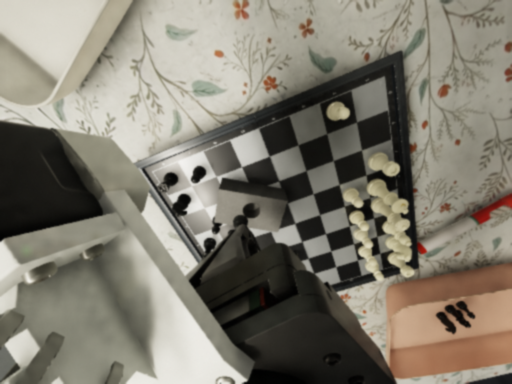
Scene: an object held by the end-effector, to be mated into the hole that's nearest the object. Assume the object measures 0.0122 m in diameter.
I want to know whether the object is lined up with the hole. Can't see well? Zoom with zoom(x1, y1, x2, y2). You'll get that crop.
zoom(190, 150, 290, 250)
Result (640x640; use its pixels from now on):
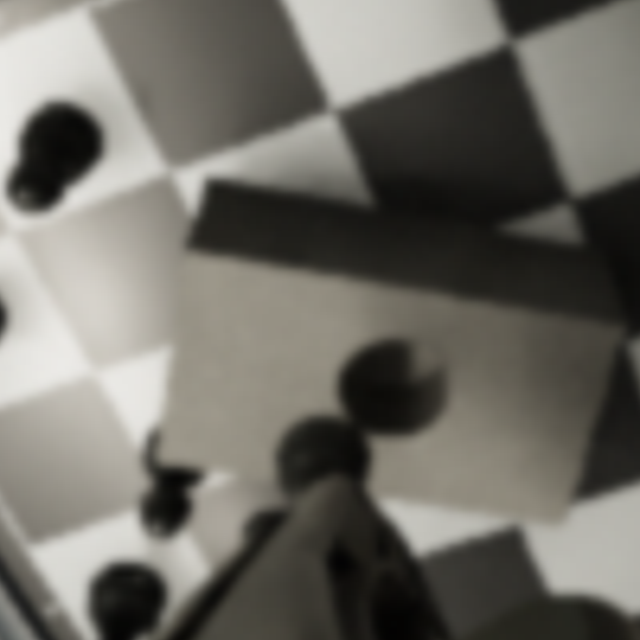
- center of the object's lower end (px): (324, 453)
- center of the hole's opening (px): (393, 389)
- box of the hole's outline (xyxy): [336, 339, 450, 437]
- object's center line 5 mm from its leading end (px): (322, 475)
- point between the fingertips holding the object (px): (327, 531)
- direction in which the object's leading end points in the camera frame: [-0.02, -0.43, 0.90]
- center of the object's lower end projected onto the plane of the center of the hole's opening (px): (330, 367)
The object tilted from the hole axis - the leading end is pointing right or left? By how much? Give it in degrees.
Can't tell exactly from this view: probably between 25° left and 9° right. A closer look or another angle would help.
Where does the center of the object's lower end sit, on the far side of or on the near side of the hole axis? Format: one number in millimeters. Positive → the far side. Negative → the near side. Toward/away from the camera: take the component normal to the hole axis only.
-3.4
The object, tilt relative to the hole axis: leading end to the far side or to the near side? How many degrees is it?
Unclear from this view: somewhere between 15° to the near side and 19° to the far side. I'd look again from closer, or from another side.
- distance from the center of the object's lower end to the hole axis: 9.8 mm
